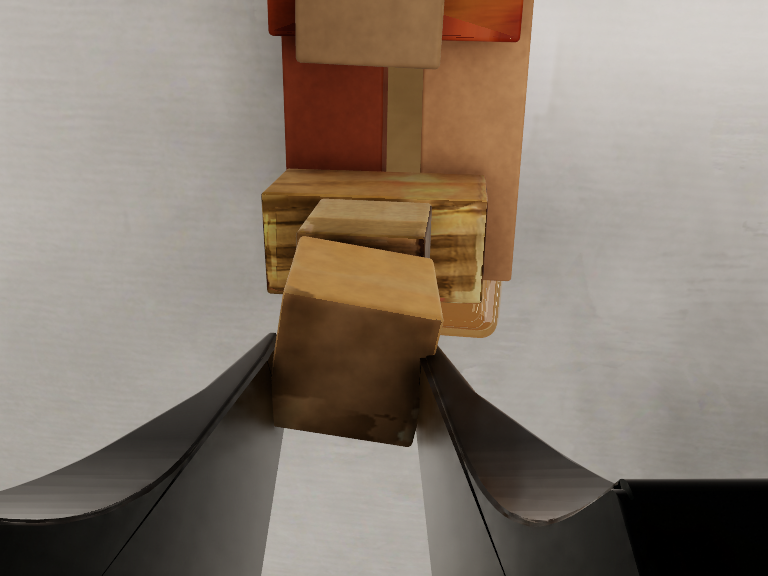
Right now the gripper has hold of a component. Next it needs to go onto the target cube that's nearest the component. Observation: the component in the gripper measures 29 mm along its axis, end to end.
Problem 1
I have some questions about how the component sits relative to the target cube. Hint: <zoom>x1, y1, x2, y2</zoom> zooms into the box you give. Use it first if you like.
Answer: <zoom>270, 190, 540, 460</zoom>
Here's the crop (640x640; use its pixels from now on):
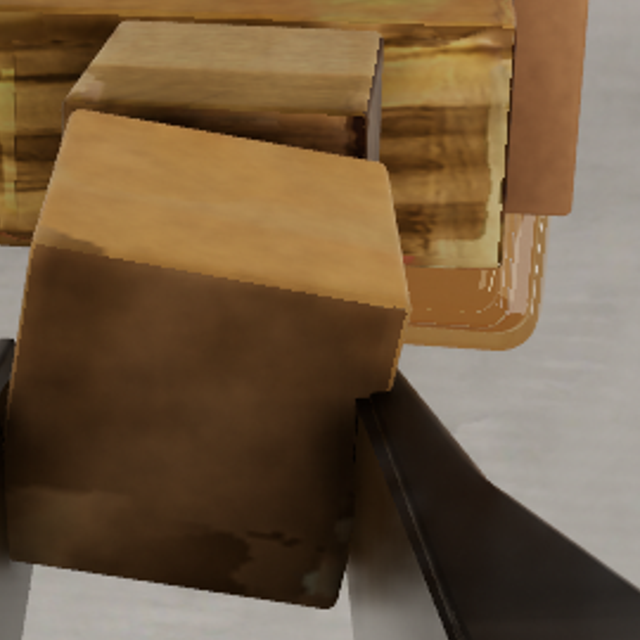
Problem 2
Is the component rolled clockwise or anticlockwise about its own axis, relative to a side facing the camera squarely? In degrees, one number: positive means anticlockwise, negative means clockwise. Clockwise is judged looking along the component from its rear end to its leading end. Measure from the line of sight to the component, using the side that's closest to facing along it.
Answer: -6
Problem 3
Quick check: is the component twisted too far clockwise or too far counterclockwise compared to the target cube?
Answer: clockwise
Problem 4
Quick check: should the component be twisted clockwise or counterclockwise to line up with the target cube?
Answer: counterclockwise
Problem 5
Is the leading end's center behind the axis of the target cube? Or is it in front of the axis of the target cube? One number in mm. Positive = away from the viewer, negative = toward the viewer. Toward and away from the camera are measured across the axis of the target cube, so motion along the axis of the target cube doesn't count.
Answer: 0.4
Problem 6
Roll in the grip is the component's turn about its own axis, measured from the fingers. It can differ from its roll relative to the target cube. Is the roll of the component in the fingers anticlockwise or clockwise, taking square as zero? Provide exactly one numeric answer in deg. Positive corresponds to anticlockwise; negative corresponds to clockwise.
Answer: -11
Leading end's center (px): (203, 274)
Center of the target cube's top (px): (212, 251)
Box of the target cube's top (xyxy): [56, 98, 370, 396]
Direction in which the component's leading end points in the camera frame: [0.00, -0.42, 0.91]
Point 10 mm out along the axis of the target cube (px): (196, 294)
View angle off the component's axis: 26 degrees
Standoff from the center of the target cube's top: 4.7 mm
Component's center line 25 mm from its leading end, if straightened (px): (158, 401)
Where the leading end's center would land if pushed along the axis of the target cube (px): (210, 255)
